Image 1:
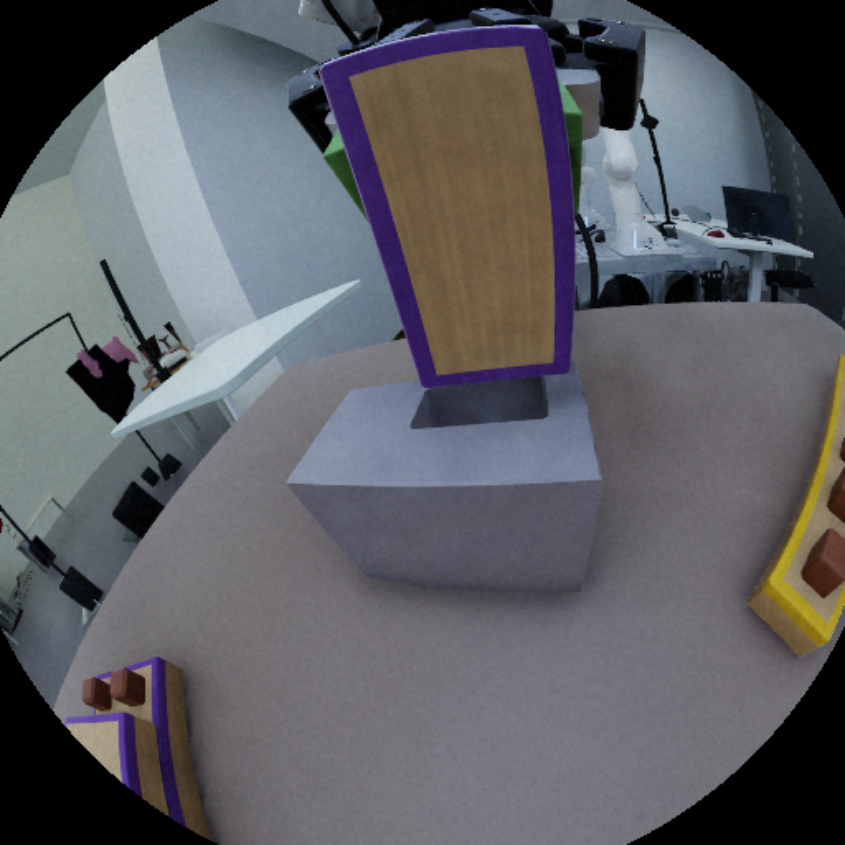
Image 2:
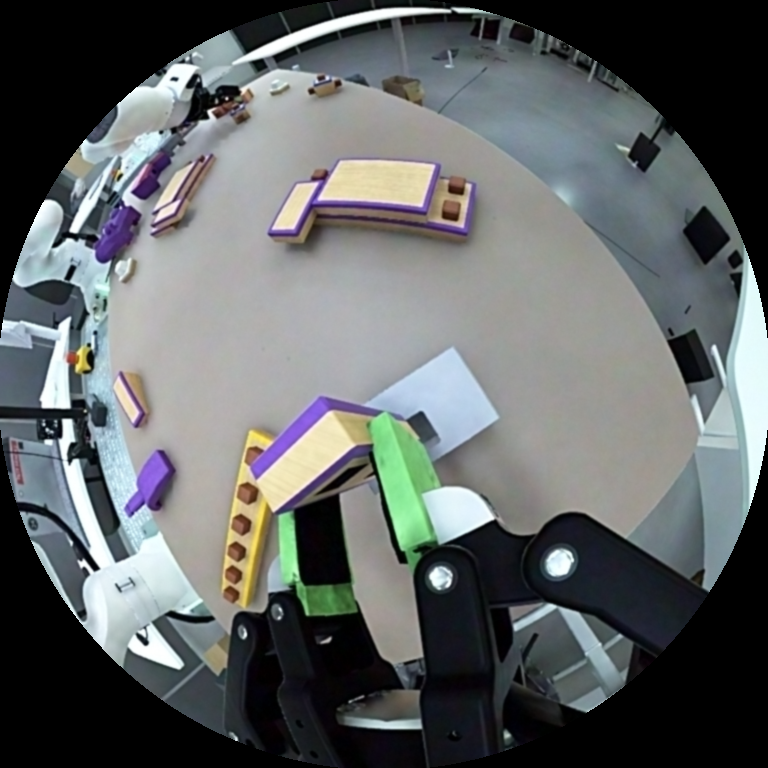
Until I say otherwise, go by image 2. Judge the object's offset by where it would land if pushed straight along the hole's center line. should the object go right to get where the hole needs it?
yes
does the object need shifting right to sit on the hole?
yes
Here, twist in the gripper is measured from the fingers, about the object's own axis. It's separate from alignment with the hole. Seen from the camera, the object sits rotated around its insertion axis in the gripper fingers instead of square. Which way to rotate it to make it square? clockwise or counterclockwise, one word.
clockwise
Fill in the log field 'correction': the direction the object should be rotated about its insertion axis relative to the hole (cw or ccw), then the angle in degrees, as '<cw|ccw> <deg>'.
cw 8
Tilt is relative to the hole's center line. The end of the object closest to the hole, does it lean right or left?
It leans right.
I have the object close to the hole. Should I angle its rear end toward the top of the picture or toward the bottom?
Bottom
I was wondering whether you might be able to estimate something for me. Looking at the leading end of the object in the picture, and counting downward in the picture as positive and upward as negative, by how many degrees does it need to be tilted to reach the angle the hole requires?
-5°
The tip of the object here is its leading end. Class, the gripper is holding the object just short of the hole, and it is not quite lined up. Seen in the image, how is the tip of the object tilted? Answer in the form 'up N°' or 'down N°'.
down 5°
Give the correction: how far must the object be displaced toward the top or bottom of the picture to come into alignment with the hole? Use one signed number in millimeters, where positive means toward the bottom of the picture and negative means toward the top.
-1 mm
